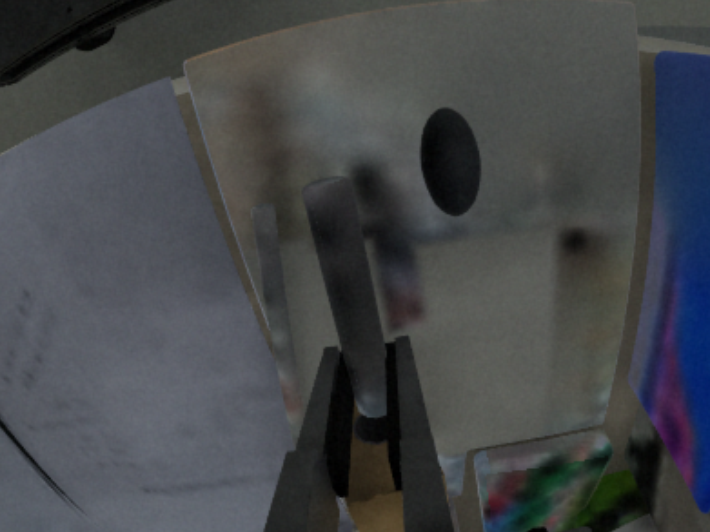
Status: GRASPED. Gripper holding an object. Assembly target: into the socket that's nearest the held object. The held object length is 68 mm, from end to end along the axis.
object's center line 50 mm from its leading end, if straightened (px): (336, 256)
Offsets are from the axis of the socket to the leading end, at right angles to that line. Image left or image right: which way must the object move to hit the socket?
Image left
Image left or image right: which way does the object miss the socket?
Image right
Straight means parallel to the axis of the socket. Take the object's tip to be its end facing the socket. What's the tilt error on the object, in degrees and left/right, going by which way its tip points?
2° left
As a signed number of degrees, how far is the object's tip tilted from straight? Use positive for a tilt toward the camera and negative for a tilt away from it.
+3°
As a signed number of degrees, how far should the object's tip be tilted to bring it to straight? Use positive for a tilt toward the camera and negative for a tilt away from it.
-3°
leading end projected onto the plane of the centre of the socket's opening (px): (388, 444)
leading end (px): (377, 406)
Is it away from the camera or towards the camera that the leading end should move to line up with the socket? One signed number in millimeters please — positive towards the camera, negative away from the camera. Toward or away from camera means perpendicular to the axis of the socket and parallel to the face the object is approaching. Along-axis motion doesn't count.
-10.3
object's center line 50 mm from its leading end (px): (340, 250)
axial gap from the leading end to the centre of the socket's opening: 18.2 mm
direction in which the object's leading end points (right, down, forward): [0.18, 0.85, 0.50]
